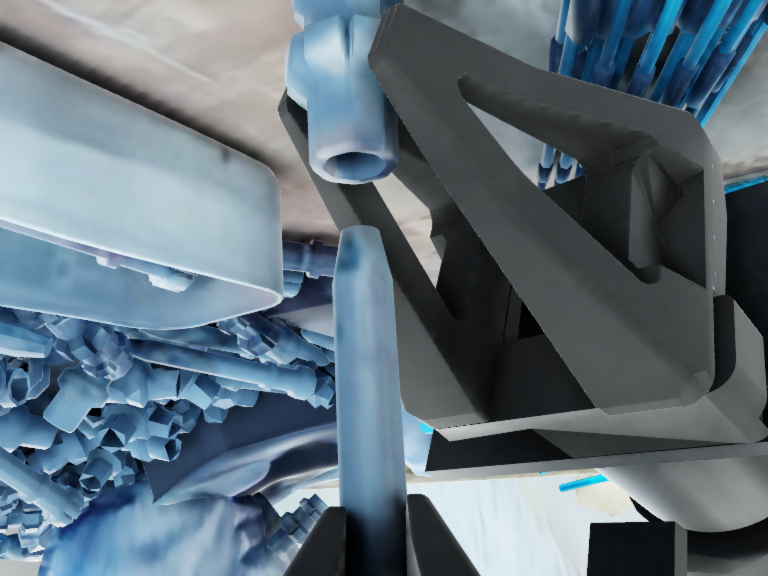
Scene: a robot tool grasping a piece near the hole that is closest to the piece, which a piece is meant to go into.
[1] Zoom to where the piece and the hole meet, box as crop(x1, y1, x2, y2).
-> crop(110, 100, 550, 540)
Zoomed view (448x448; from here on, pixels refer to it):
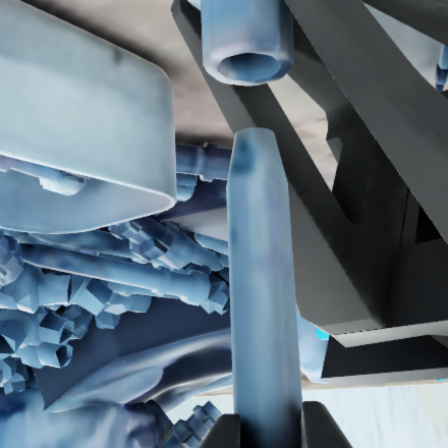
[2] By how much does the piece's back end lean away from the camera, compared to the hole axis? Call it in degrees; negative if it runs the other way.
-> 0
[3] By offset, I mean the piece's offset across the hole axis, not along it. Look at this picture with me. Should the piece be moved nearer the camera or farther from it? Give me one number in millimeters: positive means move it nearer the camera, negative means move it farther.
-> +7 mm
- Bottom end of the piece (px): (254, 134)
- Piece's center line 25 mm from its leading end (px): (261, 279)
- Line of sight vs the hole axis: 64 degrees
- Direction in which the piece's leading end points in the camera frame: [-0.06, -0.96, 0.28]
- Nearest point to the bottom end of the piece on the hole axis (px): (251, 119)
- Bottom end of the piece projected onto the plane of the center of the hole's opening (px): (251, 85)
